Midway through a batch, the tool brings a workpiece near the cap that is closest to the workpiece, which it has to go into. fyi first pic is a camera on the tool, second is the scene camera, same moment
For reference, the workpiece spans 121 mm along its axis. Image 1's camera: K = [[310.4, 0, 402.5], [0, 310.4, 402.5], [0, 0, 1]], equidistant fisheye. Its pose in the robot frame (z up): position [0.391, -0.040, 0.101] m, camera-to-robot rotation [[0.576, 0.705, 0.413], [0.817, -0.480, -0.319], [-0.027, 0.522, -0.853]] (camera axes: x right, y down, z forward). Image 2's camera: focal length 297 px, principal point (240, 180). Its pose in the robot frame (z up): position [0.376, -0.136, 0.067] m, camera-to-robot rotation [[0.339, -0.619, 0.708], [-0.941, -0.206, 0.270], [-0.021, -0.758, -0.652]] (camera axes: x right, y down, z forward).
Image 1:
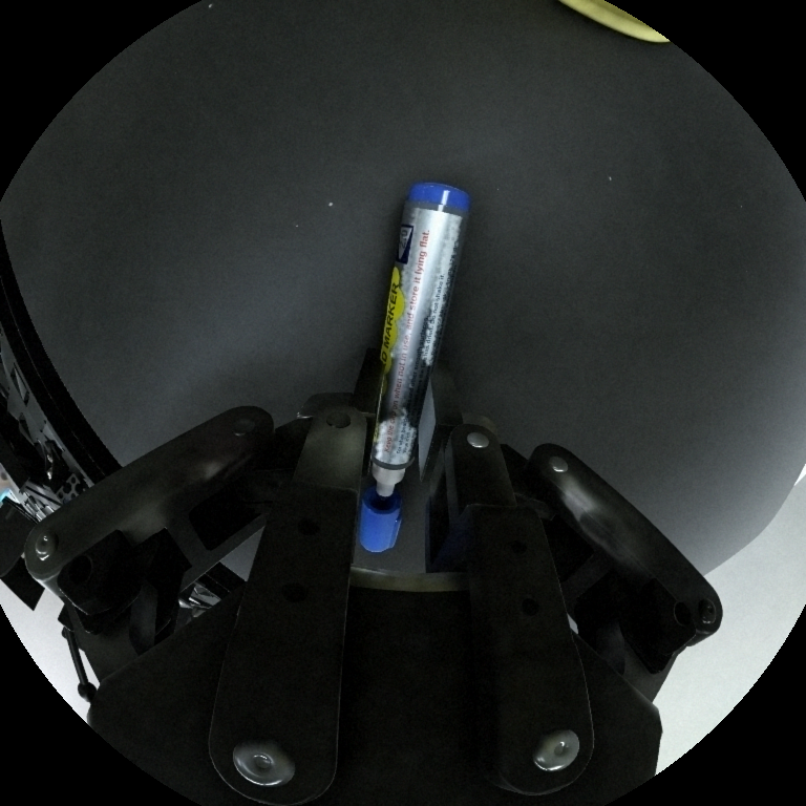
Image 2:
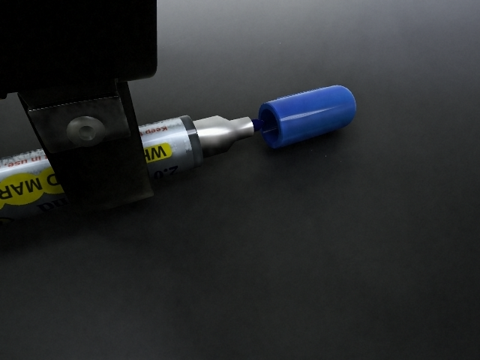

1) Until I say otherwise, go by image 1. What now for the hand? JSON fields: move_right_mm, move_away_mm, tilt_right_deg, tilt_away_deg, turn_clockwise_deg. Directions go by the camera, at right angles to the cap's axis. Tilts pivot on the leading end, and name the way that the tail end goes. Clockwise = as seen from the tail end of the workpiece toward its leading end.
{"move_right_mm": -0.3, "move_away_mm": 2.0, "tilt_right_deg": 0, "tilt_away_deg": 0, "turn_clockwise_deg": 0}
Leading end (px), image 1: (382, 499)
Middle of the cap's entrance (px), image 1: (382, 498)
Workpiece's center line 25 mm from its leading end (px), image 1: (390, 458)
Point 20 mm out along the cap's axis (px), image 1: (387, 467)
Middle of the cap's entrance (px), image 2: (269, 126)
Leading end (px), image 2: (264, 122)
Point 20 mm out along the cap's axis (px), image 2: (220, 140)
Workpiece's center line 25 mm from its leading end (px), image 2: (200, 139)
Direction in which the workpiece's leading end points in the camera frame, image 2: [0.90, -0.29, 0.32]
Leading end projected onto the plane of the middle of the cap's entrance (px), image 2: (269, 121)
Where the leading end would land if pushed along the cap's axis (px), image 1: (382, 502)
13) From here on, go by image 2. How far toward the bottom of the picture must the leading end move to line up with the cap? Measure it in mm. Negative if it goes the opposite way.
1.8
